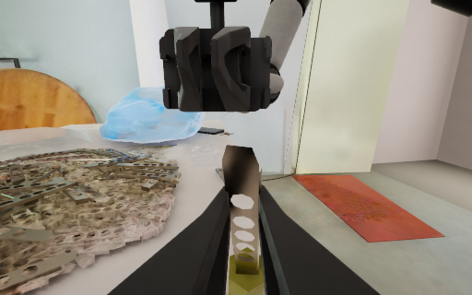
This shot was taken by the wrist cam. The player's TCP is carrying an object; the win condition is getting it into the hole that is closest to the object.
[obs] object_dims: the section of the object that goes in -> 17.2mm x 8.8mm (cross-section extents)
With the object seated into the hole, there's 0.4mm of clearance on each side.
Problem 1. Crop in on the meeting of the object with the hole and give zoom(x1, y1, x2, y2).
zoom(210, 195, 310, 295)
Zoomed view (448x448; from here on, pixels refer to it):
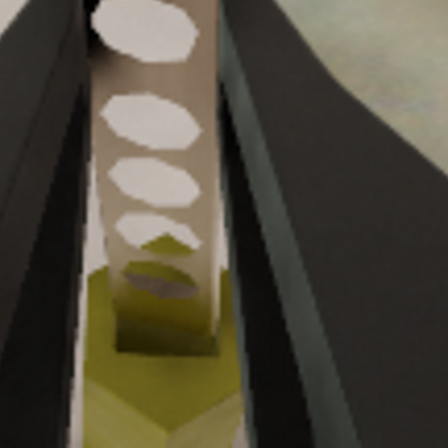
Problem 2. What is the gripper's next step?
Swing the object's tail end 5 degrees right, pivoting on its leading end. Roll it 12 degrees counterclockwise, as seen from its tail end. Move the object 2 mm closer to the camera. Then push it straight in.
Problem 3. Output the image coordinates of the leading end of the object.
(167, 305)
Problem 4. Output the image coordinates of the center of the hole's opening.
(167, 325)
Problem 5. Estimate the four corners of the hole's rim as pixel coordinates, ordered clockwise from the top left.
(115, 293), (218, 297), (221, 358), (113, 353)
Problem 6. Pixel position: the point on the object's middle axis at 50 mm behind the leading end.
(162, 142)
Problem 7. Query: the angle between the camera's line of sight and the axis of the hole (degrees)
21 degrees
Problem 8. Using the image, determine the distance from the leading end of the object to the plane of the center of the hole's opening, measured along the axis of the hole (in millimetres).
3 mm
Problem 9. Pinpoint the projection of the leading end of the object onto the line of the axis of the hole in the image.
(168, 316)
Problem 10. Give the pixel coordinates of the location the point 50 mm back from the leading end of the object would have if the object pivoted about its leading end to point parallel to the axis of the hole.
(191, 148)
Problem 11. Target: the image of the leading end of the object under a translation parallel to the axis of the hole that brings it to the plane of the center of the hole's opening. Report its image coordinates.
(166, 313)
